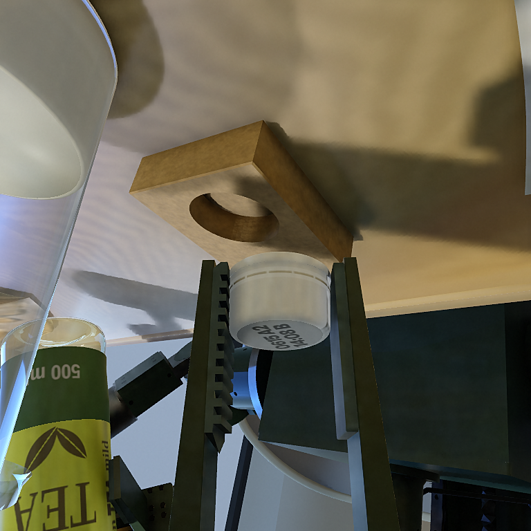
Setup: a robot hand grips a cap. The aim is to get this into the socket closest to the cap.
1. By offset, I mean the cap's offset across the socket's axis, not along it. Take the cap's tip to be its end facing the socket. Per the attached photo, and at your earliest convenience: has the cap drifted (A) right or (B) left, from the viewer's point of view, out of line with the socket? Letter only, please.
A

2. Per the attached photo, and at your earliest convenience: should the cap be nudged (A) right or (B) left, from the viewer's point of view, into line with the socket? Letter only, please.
B

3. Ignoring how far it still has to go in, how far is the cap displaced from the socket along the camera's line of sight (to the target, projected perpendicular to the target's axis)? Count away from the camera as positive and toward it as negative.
-12.5 mm

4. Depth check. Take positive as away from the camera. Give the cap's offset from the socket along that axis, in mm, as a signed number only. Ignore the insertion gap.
-12.5

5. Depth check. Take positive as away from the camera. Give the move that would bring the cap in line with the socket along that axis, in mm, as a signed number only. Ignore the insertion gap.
+12.5

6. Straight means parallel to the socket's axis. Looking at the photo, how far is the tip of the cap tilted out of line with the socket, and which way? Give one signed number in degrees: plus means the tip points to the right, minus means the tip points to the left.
-10.0°

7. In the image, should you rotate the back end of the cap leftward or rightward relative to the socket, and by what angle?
Leftward, 10.0°

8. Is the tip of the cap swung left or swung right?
It's swung left.

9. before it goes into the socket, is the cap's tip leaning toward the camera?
no
